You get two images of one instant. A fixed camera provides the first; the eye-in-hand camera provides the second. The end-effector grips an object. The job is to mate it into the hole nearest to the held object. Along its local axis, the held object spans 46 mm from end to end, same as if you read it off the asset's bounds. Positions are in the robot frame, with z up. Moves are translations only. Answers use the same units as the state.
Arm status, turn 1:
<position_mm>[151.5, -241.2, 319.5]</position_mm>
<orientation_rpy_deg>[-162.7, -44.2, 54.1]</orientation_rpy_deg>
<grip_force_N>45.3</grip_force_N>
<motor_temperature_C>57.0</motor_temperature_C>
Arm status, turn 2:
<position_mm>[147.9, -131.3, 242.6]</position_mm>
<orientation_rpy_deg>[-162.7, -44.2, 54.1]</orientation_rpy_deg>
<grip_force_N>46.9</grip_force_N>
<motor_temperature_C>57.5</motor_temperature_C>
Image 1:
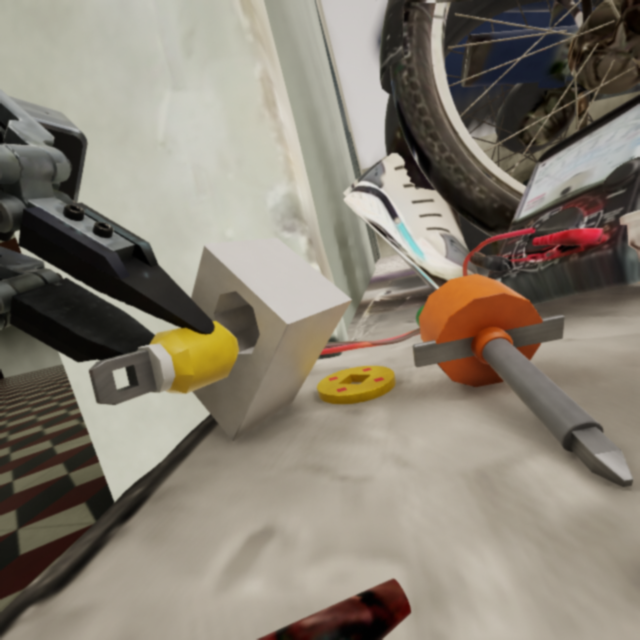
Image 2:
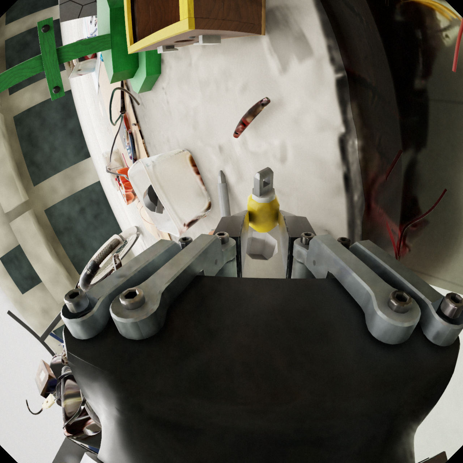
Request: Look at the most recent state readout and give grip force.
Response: 46.9 N
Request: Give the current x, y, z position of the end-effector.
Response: [147.9, -131.3, 242.6]
